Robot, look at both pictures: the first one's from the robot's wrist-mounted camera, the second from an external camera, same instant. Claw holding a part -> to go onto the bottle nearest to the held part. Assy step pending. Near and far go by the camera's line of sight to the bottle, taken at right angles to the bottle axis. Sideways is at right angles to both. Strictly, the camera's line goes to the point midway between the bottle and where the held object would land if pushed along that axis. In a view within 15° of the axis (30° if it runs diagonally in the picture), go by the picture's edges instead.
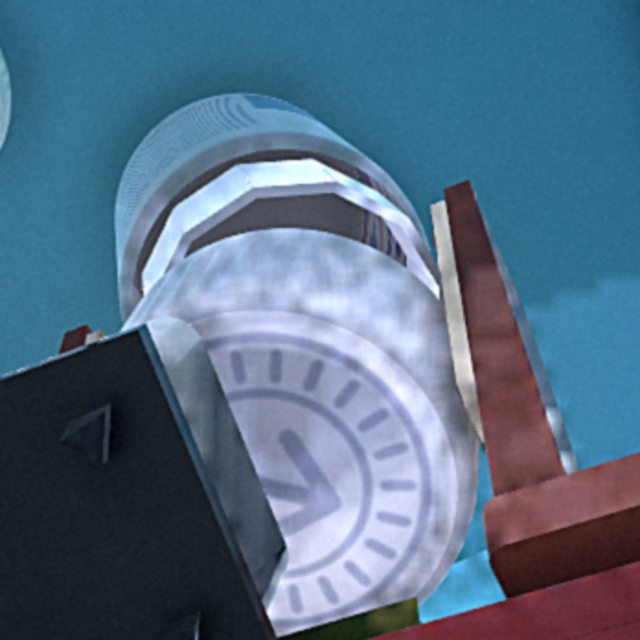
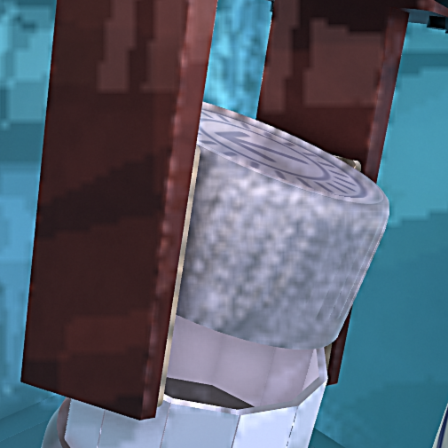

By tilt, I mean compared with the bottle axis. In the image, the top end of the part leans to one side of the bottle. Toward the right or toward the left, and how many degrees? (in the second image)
Toward the right, 9°

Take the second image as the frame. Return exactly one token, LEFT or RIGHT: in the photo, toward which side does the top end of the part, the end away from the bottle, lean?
RIGHT

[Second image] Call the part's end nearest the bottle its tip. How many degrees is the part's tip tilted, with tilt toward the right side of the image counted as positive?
-9°

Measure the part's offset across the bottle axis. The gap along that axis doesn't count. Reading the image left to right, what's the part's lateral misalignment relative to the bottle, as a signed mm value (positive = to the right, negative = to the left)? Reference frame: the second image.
-2.3 mm

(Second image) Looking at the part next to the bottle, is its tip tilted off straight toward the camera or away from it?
Its tip is tilted off toward the camera.

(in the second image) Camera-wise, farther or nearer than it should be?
Farther

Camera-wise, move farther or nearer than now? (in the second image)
Nearer
